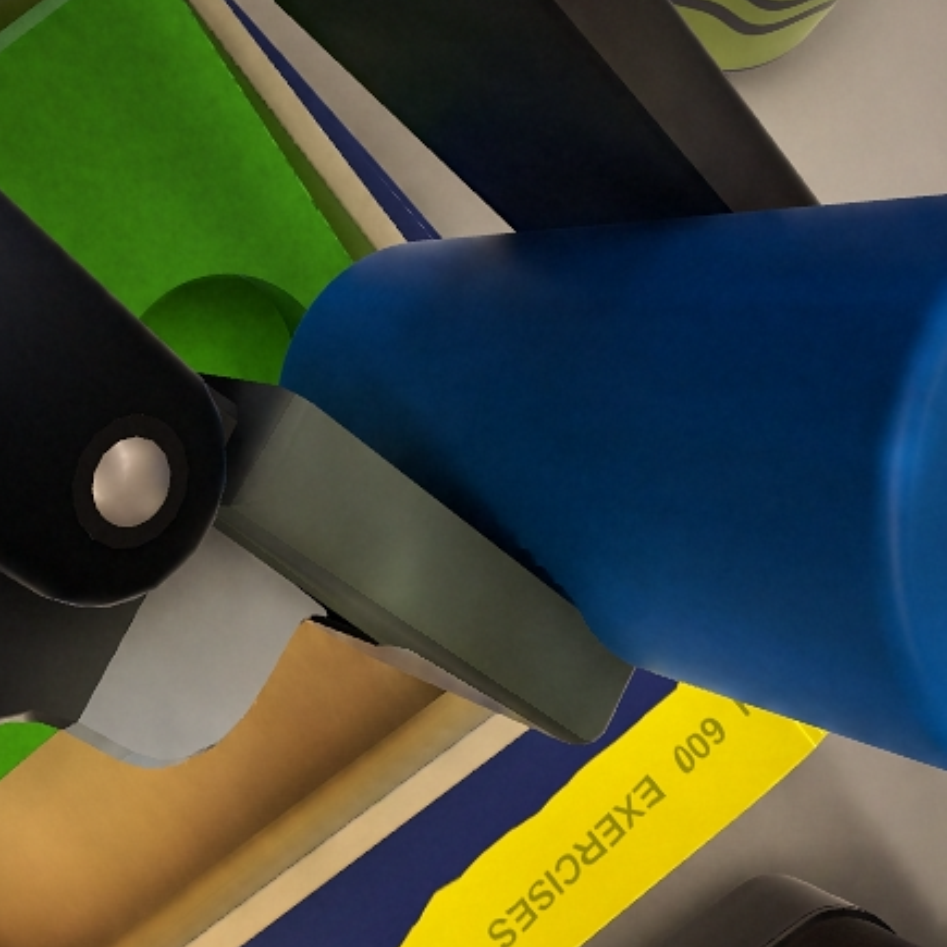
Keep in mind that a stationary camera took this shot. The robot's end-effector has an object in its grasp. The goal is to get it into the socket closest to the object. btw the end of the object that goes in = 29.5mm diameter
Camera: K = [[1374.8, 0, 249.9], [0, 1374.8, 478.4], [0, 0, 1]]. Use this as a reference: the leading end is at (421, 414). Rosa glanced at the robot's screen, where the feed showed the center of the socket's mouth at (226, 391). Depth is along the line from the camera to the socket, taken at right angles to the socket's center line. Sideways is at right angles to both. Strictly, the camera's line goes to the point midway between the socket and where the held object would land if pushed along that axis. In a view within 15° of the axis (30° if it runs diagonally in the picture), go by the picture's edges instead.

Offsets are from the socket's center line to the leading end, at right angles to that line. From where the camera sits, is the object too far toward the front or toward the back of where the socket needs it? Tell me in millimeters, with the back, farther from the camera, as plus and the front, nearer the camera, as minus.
-7 mm
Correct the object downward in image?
Yes
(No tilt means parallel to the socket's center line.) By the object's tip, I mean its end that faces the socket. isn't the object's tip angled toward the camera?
yes
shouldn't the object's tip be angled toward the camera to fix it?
no
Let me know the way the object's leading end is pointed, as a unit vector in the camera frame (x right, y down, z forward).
[-0.44, -0.11, 0.89]
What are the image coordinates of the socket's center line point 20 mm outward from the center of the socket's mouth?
(284, 419)
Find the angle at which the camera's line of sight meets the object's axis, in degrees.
33
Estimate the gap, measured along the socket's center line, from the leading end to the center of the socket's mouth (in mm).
61
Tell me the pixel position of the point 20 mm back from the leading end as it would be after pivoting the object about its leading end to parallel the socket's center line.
(548, 464)
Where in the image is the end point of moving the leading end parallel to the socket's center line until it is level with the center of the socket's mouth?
(199, 327)
